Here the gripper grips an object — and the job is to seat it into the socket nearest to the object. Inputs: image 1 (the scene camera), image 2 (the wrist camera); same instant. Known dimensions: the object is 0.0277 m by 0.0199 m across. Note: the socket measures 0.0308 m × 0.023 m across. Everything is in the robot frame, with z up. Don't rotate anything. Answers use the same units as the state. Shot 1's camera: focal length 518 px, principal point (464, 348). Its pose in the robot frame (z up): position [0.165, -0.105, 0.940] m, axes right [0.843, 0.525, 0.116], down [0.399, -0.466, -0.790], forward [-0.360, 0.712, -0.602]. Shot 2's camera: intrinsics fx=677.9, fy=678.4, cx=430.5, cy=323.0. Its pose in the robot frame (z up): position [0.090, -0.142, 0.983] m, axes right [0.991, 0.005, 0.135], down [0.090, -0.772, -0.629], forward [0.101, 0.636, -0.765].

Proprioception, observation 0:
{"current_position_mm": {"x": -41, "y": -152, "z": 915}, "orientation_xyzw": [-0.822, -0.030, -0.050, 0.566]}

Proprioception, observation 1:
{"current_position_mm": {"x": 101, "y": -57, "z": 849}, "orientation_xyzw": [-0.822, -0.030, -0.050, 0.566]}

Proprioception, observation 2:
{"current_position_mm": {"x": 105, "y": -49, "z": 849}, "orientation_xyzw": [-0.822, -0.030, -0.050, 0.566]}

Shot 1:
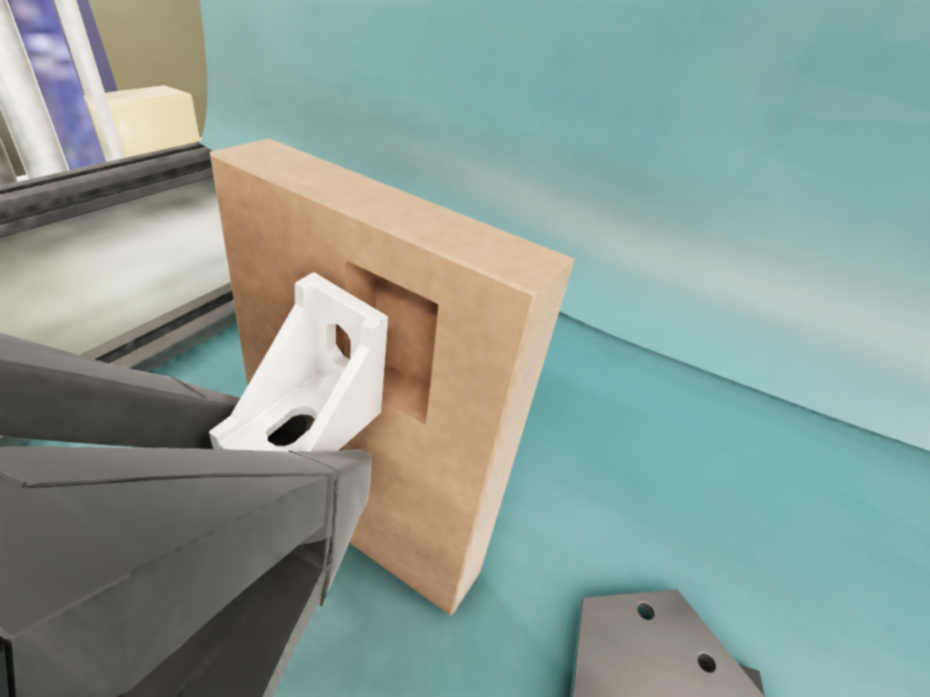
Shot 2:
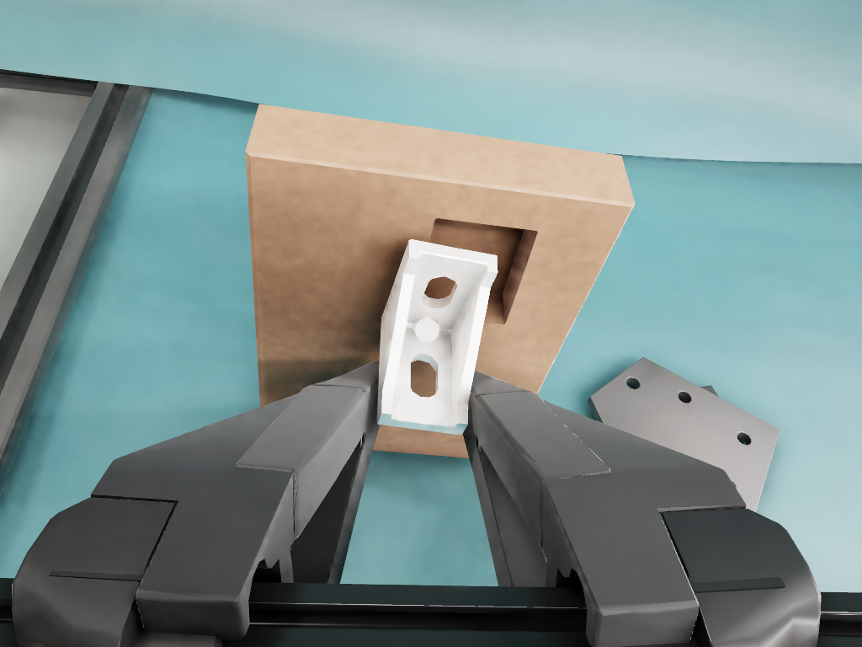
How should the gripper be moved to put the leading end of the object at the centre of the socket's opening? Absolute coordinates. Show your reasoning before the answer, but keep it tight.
Now at {"x": 105, "y": -49, "z": 849}
Move by {"x": 8, "y": 3, "z": 2}
x: 105 + 8 = 113
y: -49 + 3 = -46
z: 849 + 2 = 851
So: {"x": 113, "y": -46, "z": 851}
